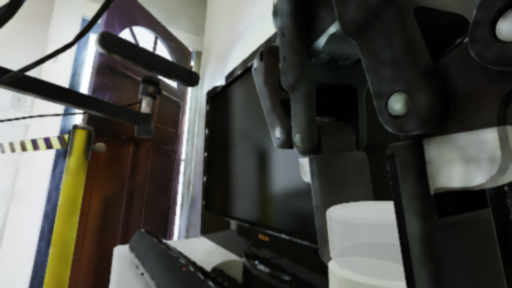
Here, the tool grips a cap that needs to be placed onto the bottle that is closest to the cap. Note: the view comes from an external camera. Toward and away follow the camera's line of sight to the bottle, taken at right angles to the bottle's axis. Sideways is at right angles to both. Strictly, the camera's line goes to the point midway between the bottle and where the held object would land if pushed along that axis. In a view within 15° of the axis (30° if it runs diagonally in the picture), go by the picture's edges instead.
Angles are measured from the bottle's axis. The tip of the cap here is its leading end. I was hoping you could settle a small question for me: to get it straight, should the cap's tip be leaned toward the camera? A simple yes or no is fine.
Yes
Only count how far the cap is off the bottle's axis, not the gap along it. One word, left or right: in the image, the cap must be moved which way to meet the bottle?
left
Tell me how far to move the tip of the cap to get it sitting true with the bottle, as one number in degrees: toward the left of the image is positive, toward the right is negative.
4°
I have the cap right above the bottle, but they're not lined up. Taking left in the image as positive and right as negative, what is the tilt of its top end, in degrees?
4°
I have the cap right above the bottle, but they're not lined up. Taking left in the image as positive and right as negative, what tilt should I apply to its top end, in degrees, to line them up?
-4°
